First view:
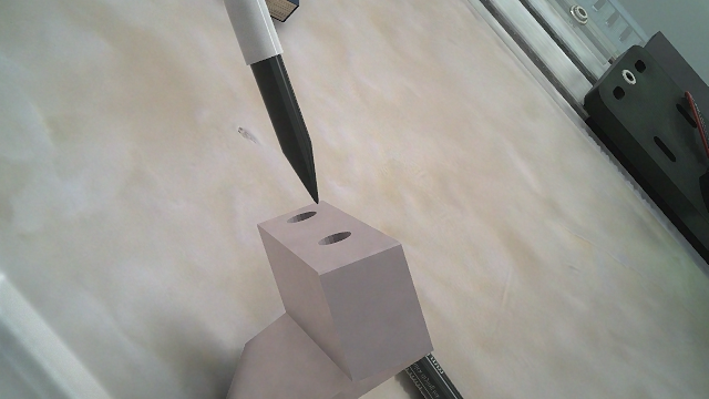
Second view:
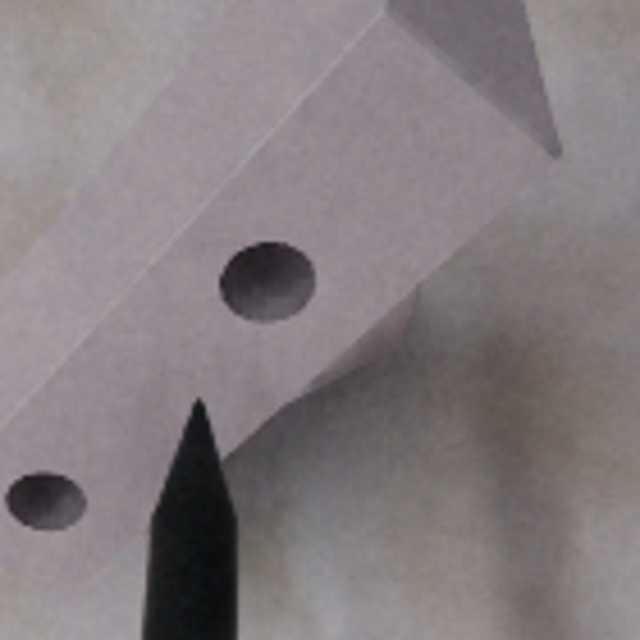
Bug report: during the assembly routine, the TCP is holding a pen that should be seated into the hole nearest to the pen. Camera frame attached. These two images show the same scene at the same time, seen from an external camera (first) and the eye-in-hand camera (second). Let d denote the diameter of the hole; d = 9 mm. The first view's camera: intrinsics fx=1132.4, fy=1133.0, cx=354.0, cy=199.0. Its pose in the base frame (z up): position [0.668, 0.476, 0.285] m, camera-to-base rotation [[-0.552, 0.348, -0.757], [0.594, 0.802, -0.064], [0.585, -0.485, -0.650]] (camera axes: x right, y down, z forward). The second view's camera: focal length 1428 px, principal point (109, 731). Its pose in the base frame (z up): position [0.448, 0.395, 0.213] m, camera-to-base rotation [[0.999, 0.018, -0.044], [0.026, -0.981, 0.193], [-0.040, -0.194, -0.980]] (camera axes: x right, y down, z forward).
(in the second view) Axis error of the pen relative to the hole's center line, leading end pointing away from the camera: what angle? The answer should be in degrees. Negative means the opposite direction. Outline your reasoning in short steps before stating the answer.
Leading end at (199, 398)
20 mm back along its center line: (192, 565)
If it were straight, that would be at (198, 554)
The difference has a component of 11.2 px further from the camera
At about 7.93 px/mm, that's 11.2 / 7.93 = 1.4 mm
Its tail end leans asin(1.4 / 20) = 4° that way, so its leading end points nearer to the camera
=> -4

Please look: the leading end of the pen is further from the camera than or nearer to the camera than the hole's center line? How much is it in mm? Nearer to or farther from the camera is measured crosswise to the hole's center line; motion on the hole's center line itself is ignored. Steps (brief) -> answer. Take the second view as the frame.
The second view: leading end at (199, 398), hole at (267, 283)
The first view: leading end at (317, 204), hole at (334, 238)
Let g be the gap along the axis, d the offset away from the second view's camera, and s the offset to the right in the second view
s ≈ -6.6 mm
In the second view it looks 9.9 mm out along the axis: 0.6 g + 0.8 d + 0.03 s = 9.9
In the first view it looks 9.8 mm out along the axis: 0.97 g + 0.15 d - 0.19 s = 9.8
Solving: g = 7.8 mm, d = 6.8 mm
=> Further, 6.8 mm

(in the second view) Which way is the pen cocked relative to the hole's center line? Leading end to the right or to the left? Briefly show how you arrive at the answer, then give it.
Leading end at (199, 398)
20 mm back along its center line: (192, 565)
If it were straight, that would be at (198, 554)
The difference has a component of 6.7 px to the left
At about 11.58 px/mm, that's 6.7 / 11.58 = 0.6 mm
Its tail end leans asin(0.6 / 20) = 2° that way, so its leading end points to the right
=> Right

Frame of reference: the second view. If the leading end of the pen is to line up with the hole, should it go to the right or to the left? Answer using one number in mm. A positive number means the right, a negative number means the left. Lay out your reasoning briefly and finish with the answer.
Leading end at (199, 398), hole at (267, 283)
Gap along the axis ≈ 7.8 mm
Pushed straight in, it lands at (199, 345)
Its miss has a component of 69.1 px to the left
Scale that way ≈ 10.53 px/mm
Offset = 69.1 / 10.53 = 6.6 mm
=> 6.6
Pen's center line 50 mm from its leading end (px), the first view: (251, 21)
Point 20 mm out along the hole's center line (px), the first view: (310, 164)
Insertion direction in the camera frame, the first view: [0.29, 0.93, 0.21]
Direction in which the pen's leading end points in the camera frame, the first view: [0.33, 0.93, 0.15]
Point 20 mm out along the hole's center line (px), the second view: (273, 430)
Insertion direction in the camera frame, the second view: [0.04, -0.81, 0.59]
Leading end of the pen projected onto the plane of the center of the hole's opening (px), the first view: (326, 231)

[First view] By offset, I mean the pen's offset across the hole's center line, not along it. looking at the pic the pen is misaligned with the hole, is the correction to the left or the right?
to the right
